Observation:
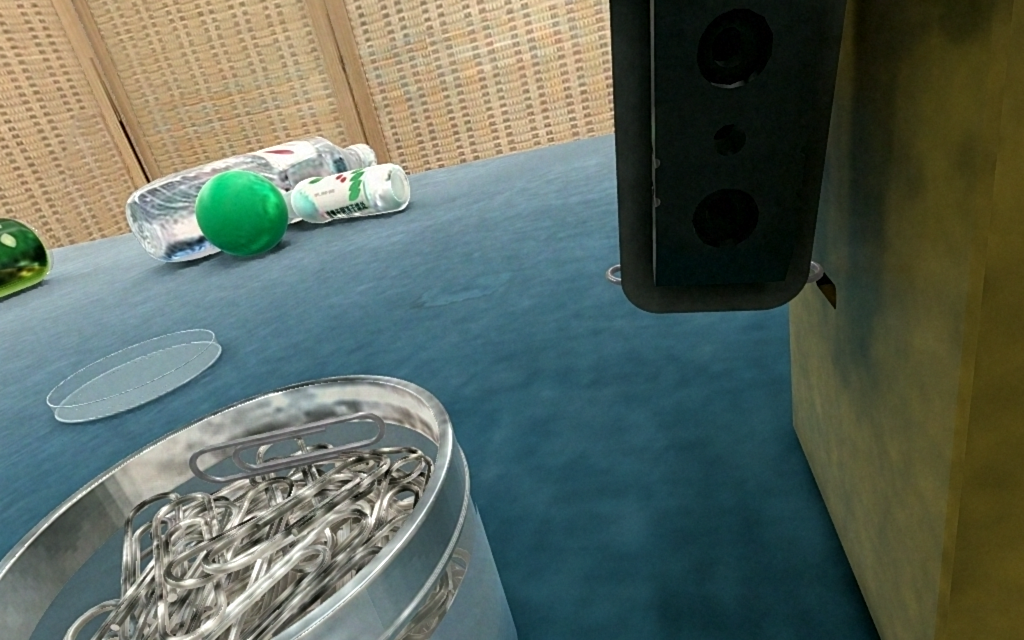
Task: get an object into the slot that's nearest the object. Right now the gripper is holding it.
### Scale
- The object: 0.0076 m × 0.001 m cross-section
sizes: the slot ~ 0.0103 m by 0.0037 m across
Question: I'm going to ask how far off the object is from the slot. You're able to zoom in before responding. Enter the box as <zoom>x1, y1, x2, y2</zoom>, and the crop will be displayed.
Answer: <zoom>770, 200, 910, 340</zoom>
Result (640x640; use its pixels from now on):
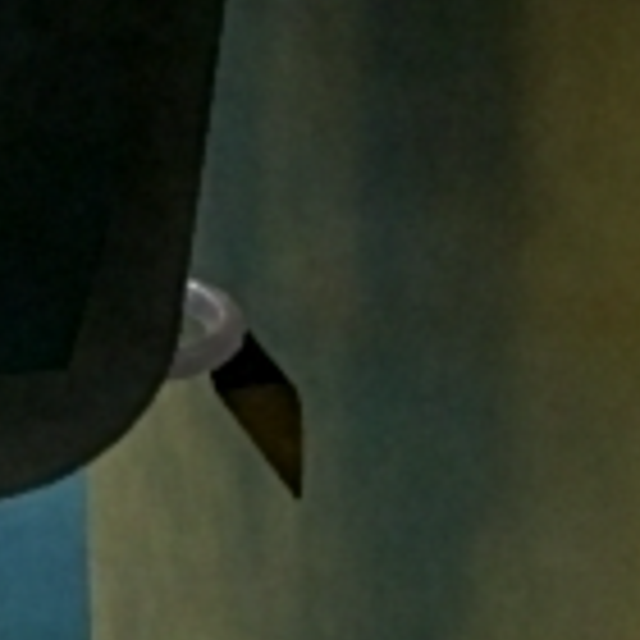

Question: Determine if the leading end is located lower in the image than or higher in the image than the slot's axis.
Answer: higher

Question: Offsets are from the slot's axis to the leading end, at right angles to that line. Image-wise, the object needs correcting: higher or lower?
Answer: Lower

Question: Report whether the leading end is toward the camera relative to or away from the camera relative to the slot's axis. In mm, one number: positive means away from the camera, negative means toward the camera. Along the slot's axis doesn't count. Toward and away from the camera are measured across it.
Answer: -5.8

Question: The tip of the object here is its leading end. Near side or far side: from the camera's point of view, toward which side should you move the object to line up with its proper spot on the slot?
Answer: Far side

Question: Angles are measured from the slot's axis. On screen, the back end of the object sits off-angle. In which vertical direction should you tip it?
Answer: Down

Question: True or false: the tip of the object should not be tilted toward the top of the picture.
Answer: False

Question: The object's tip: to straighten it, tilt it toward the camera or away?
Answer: Toward, by 3.8°.
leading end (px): (240, 316)
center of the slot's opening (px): (253, 390)
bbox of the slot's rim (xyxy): [207, 292, 303, 497]
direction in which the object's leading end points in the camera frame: [0.98, -0.02, -0.20]
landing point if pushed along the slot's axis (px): (296, 309)
